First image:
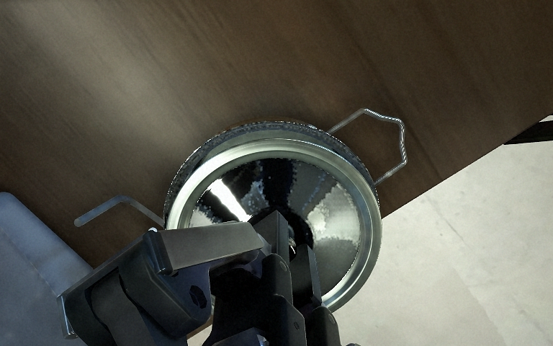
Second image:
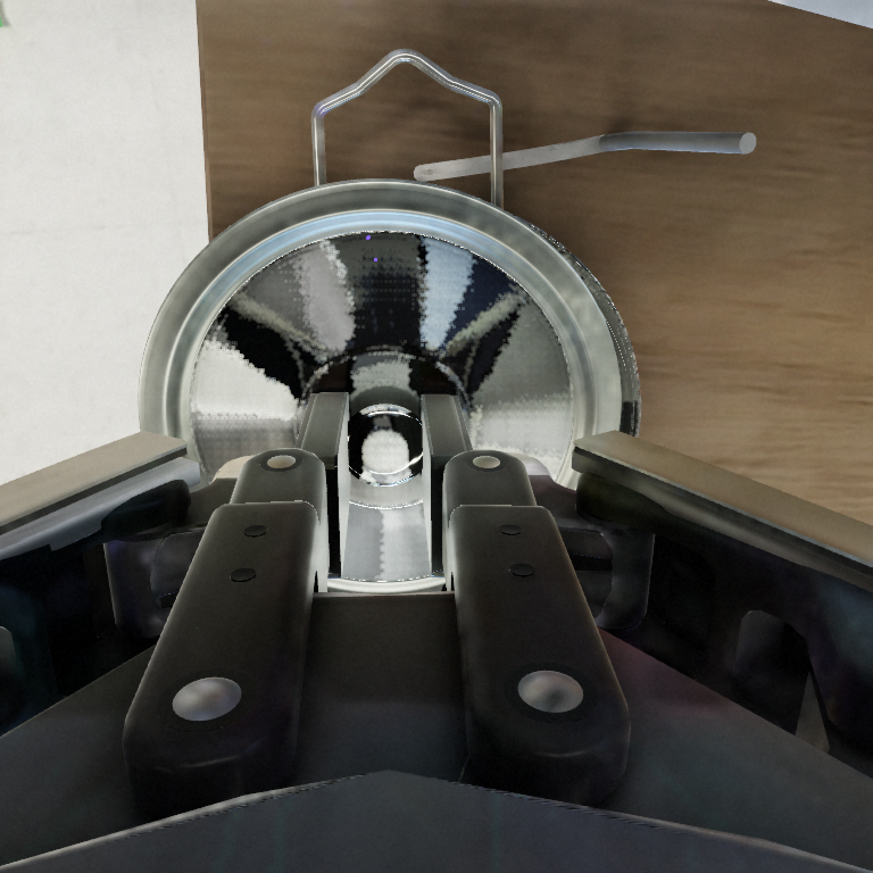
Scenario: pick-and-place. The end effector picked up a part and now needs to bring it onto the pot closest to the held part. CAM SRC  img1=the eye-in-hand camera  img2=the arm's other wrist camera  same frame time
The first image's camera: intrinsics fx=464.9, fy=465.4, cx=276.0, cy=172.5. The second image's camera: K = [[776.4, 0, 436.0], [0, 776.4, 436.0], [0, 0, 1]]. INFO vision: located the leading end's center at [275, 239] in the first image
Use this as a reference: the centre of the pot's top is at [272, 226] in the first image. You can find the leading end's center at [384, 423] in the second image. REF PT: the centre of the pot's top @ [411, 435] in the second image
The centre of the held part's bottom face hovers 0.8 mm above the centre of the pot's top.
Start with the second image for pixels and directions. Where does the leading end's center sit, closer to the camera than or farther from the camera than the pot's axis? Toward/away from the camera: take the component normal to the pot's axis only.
closer
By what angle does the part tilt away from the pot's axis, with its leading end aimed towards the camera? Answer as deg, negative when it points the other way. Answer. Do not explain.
+1
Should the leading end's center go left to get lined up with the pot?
no
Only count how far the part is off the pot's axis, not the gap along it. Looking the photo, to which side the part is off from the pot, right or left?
Left
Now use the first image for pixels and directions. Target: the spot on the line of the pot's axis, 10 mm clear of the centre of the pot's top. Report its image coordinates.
[274, 237]
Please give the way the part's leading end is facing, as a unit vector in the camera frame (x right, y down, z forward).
[-0.07, -0.37, 0.93]
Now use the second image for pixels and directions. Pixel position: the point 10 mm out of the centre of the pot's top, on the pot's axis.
[412, 455]
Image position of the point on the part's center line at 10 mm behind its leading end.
[385, 444]
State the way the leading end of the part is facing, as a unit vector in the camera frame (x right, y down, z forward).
[-0.06, -0.42, 0.90]
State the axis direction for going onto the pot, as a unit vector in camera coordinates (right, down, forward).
[-0.06, -0.41, 0.91]
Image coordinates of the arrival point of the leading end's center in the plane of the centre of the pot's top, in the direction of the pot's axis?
[384, 422]
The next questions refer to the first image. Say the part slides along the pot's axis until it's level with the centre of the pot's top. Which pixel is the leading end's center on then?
[275, 238]
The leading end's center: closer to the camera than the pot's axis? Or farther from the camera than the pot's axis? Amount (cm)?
0.64 cm farther
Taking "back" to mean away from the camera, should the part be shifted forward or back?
forward
